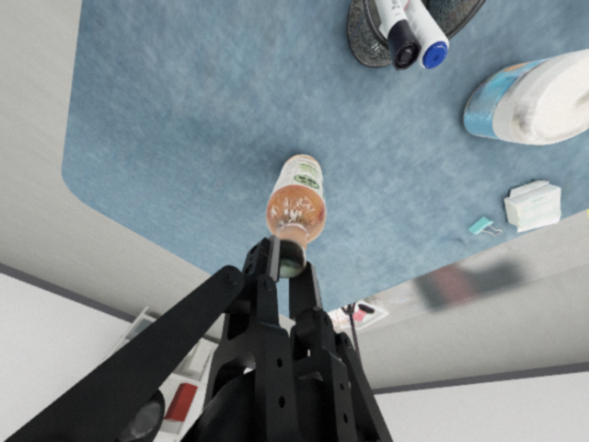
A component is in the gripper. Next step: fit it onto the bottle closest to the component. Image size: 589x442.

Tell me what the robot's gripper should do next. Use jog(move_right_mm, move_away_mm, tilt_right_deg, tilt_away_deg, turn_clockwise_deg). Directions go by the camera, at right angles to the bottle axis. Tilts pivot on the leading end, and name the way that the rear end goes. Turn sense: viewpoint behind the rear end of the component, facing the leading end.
jog(3.4, 2.8, -4, -1, 0)
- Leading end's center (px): [286, 252]
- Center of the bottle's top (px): [291, 245]
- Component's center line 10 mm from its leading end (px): [285, 262]
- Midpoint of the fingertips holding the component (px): [285, 263]
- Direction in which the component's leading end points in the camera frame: [0.01, -0.59, 0.80]
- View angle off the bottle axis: 43 deg
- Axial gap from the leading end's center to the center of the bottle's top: 12 mm
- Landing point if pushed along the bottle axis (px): [287, 242]
